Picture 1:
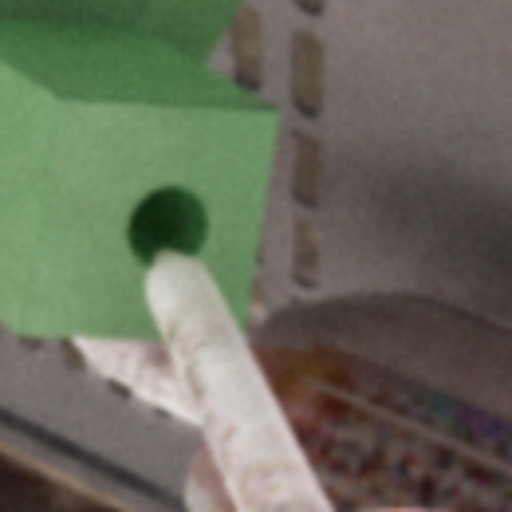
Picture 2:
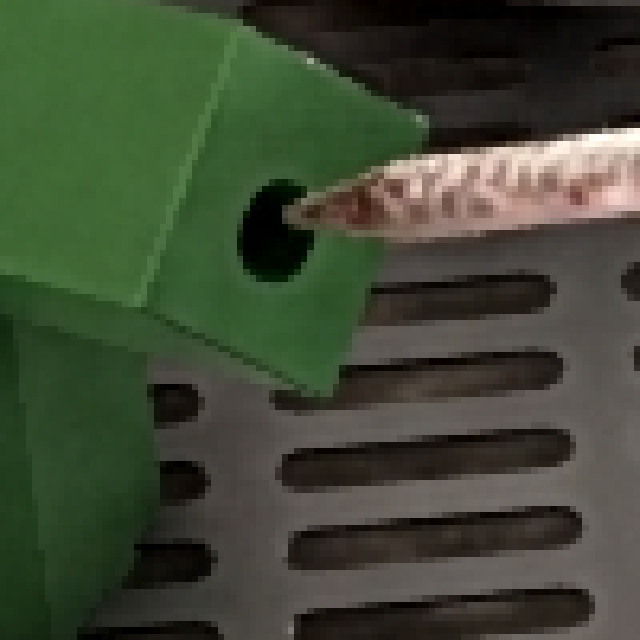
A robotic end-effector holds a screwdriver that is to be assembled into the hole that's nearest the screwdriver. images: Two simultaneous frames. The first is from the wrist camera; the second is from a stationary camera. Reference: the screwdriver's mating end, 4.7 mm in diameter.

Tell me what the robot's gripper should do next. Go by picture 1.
Tilt the screwdriver's rear end 17 degrees right and 2 degrees down in the image, pivoting on its leading end. Shift the screwdriver 1.1 mm right and 1.5 mm up in the image. Then guide it straight in.
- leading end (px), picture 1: x=164, y=257
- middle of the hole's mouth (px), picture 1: x=167, y=228
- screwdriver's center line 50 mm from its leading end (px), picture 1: x=264, y=470
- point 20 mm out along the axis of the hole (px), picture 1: x=284, y=308
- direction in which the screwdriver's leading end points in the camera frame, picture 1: [0.00, -0.23, 0.97]
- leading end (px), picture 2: x=289, y=215
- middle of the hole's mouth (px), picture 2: x=277, y=232
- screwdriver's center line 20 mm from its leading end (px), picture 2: x=560, y=180
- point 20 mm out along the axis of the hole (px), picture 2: x=522, y=293
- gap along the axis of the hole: 2.0 mm
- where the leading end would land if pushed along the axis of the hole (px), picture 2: x=265, y=210
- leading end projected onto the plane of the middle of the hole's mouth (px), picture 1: x=153, y=249
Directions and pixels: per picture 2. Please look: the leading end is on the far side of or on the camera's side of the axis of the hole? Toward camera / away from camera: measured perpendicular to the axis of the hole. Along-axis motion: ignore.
camera's side
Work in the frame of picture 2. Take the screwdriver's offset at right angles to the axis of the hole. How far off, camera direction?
1.5 mm too close to the camera.
